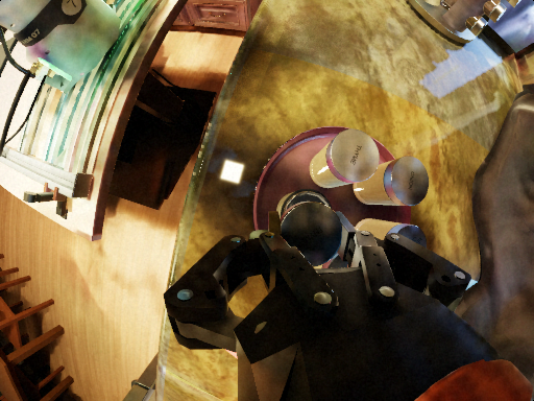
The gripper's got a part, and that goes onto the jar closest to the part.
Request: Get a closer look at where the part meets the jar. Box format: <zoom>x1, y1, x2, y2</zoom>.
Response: <zoom>220, 130, 370, 280</zoom>
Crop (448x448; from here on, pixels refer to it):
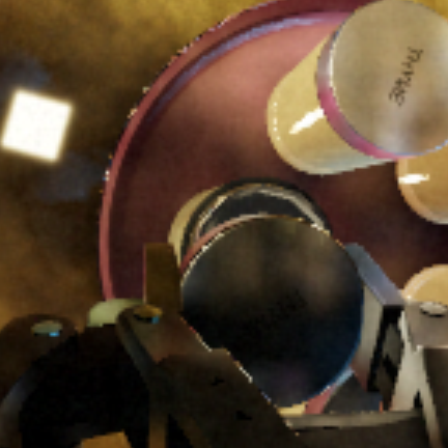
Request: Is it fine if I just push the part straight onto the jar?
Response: Not yet. Move the part 3.9 mm right and 10.3 mm up in the image. Then push it straight on.
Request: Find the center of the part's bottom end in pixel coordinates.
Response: (261, 307)
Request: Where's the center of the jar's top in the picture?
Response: (266, 259)
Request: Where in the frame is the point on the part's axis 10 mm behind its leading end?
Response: (269, 313)
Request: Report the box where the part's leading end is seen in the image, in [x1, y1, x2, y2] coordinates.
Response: [169, 214, 349, 395]
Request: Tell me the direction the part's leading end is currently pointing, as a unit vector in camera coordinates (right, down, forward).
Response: [-0.01, -0.01, 1.00]
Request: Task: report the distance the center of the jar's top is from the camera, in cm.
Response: 17.5 cm
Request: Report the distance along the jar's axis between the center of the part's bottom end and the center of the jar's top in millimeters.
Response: Can't tell exactly when looking along the axis: probably 6 to 24 mm. A side view would settle it.
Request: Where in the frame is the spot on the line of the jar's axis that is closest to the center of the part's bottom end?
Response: (278, 263)
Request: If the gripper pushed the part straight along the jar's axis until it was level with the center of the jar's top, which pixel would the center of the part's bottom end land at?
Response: (251, 299)
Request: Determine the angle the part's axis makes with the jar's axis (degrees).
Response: 0.9 degrees
